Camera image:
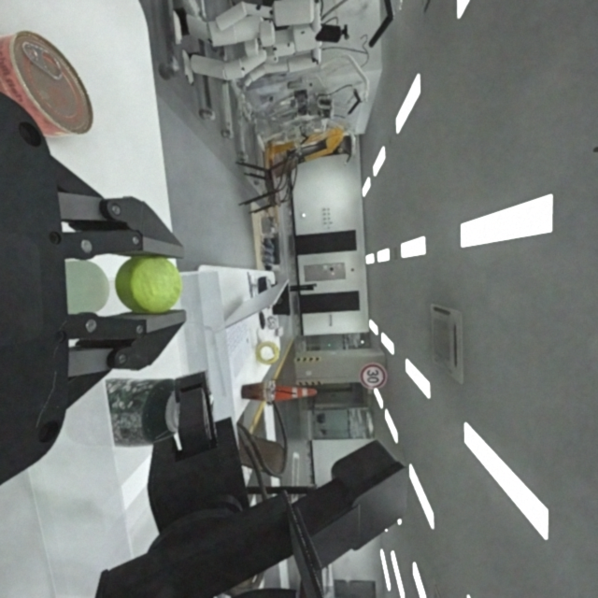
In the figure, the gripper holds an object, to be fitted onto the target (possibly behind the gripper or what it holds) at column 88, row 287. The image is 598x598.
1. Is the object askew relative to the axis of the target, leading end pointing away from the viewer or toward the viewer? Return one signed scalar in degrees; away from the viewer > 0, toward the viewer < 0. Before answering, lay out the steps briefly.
If it were straight, the object would be seen about 55° from end-on
It's seen about 33° from end-on
Its tail end leans 55 - 33 = 22° toward the viewer, so its leading end points away from the viewer
Answer: 22

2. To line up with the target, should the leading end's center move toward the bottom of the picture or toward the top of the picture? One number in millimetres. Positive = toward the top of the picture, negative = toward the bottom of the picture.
1.1

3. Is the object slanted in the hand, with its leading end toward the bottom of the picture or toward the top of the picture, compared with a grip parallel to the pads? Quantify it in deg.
down, 1°

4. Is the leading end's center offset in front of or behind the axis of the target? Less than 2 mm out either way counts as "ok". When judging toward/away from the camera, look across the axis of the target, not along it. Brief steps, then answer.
Leading end at (145, 284), target at (88, 287)
Gap along the axis ≈ 18.2 mm
Pushed straight on, it lands at (113, 287)
Its miss has a component of 24.6 px away from the viewer
Scale that way ≈ 1.59 px/mm
Offset = 24.6 / 1.59 = 15.5 mm
Answer: behind
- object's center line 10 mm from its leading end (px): (157, 284)
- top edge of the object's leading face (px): (141, 255)
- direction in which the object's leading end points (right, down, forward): [-0.89, -0.01, 0.45]
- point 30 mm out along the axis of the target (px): (146, 282)
